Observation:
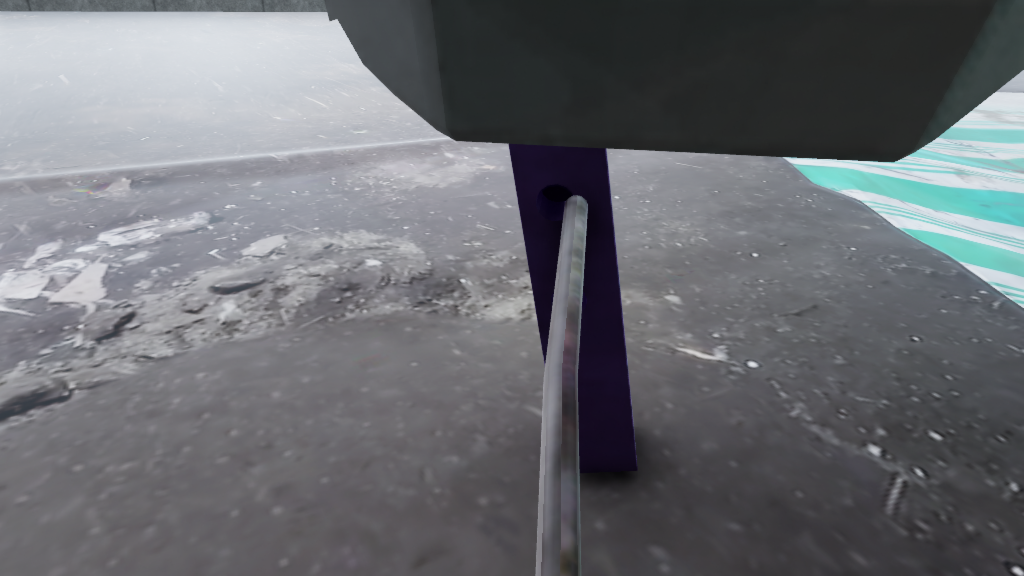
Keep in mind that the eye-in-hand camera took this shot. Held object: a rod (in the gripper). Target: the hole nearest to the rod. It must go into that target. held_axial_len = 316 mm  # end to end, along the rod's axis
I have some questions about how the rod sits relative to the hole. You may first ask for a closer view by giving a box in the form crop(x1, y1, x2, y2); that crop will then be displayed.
crop(520, 130, 650, 260)
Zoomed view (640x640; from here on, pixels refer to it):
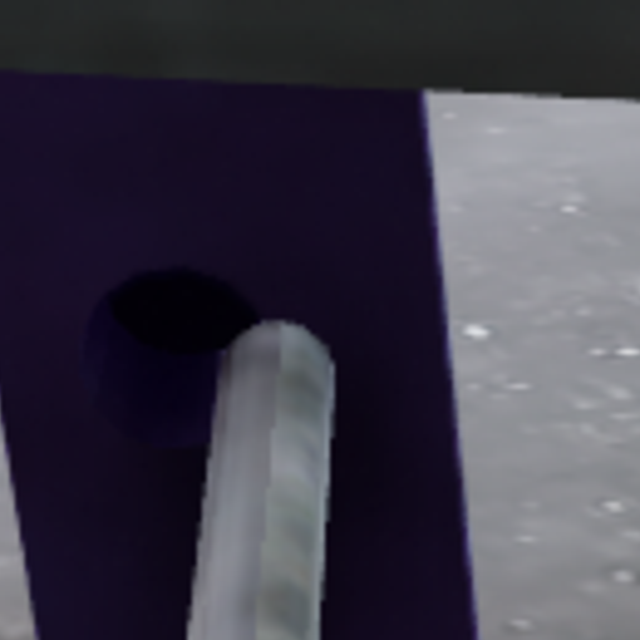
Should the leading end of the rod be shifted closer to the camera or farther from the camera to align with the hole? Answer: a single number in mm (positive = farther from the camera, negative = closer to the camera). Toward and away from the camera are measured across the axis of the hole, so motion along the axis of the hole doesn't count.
1.1
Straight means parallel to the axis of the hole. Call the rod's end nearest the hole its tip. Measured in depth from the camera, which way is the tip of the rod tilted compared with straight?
Toward the camera
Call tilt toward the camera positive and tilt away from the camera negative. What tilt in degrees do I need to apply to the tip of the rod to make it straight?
-11°
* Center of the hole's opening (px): (173, 359)
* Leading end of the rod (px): (277, 357)
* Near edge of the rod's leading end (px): (284, 310)
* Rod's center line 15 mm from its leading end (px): (270, 478)
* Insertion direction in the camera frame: [0.12, -0.44, 0.89]
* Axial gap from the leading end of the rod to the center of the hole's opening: 0.4 mm
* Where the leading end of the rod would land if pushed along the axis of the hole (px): (277, 355)
